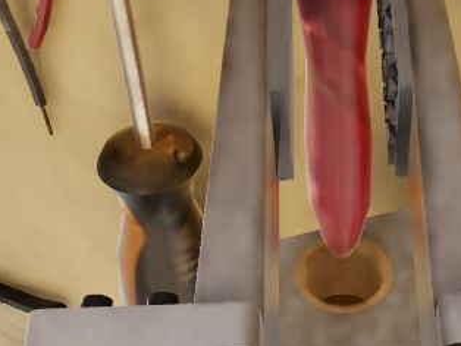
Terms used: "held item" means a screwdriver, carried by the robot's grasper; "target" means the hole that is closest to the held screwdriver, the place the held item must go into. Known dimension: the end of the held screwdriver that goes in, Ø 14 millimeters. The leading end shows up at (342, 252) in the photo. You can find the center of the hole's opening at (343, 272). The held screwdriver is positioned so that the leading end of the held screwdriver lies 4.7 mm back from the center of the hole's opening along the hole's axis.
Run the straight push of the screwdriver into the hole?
No. Swing the screwdriver's back end 4° towards the camera, pivoting on its leading end. Move the screwdriver 2.2 mm towards the camera. Then slide it straight in.

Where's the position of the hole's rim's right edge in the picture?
(385, 272)

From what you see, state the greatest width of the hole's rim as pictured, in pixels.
83 px

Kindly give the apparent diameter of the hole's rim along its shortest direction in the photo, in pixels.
64 px

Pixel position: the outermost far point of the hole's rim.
(342, 241)

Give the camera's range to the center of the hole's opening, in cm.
22.8 cm

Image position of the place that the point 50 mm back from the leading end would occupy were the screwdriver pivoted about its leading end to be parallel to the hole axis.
(340, 87)

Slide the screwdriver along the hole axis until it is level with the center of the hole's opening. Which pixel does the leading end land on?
(342, 265)

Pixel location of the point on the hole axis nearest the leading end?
(343, 259)
